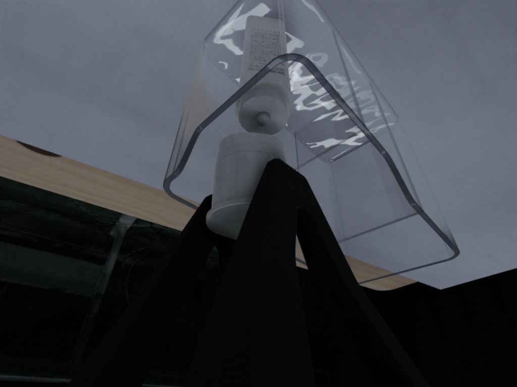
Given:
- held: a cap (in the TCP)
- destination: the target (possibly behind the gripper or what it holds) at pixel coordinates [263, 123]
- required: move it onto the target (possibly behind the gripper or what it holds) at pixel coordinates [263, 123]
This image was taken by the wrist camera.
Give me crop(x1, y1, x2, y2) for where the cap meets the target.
crop(200, 100, 330, 230)
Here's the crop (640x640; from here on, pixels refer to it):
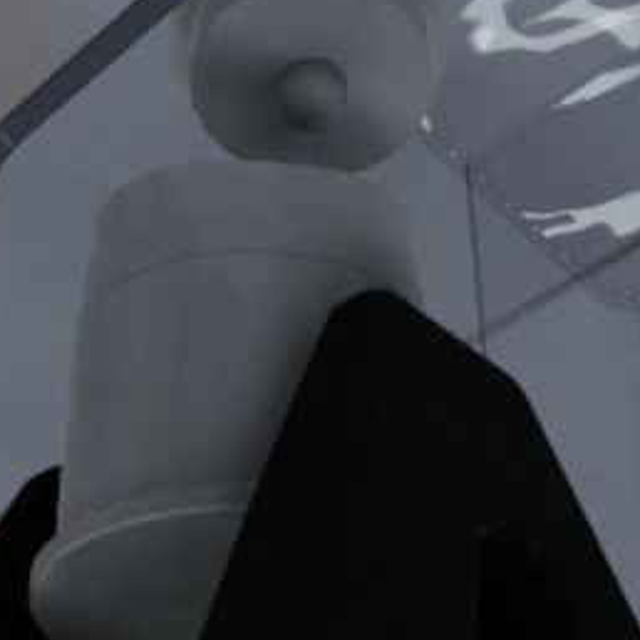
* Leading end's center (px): (251, 271)
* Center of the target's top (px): (311, 118)
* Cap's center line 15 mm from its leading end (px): (251, 455)
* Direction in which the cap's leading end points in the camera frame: [-0.02, -0.86, 0.51]
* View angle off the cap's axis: 52 degrees
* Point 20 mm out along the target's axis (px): (310, 309)
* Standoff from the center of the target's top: 16.1 mm
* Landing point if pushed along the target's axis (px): (257, 122)
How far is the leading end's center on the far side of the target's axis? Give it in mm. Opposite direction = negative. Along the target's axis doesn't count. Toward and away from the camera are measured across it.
+0.4
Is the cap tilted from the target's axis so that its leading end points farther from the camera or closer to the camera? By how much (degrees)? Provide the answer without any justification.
Closer, 7 degrees
